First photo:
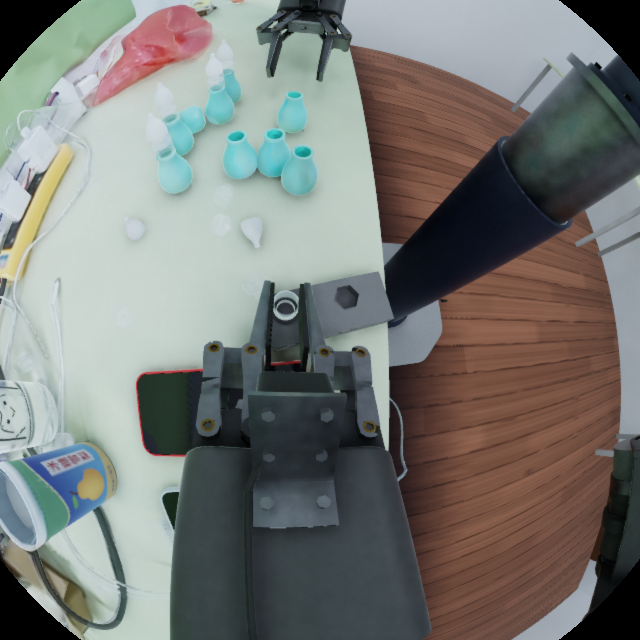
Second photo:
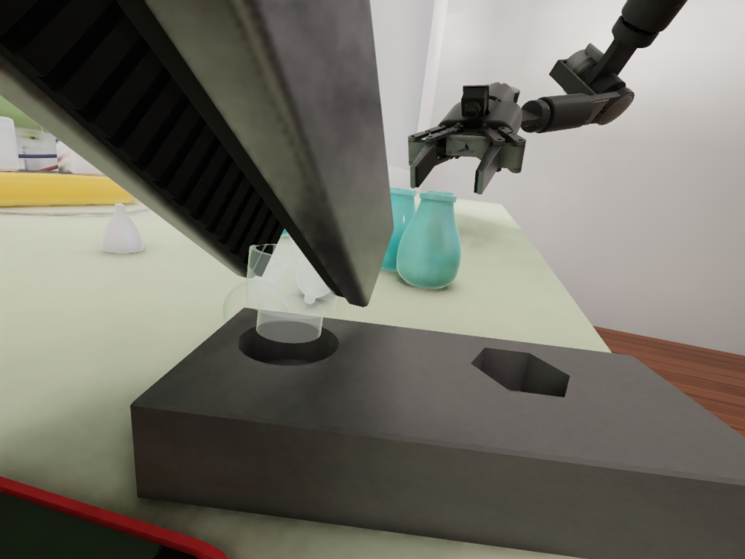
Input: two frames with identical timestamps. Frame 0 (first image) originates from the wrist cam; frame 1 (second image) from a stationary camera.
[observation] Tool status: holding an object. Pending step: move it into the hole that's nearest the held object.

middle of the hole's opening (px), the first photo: (285, 311)
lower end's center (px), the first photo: (285, 310)
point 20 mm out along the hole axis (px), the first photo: (286, 305)
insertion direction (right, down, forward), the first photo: [-0.14, 0.20, 0.97]
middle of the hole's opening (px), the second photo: (289, 340)
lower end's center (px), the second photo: (289, 330)
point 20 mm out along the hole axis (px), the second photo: (294, 254)
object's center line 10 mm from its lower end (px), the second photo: (294, 288)
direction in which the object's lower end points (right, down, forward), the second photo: [-0.15, 0.97, 0.19]
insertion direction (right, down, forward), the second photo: [-0.11, 0.96, 0.27]
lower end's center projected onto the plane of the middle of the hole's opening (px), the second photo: (288, 340)
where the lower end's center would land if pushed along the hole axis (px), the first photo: (285, 311)
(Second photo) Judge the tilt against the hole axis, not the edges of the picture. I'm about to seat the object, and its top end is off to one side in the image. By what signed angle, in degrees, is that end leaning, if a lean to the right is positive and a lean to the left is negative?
3°
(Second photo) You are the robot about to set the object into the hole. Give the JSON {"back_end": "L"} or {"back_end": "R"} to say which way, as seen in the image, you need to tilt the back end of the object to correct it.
{"back_end": "L"}
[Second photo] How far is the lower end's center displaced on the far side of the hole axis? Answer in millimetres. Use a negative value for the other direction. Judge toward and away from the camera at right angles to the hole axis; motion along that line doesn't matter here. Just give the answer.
0
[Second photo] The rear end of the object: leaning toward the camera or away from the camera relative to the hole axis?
away
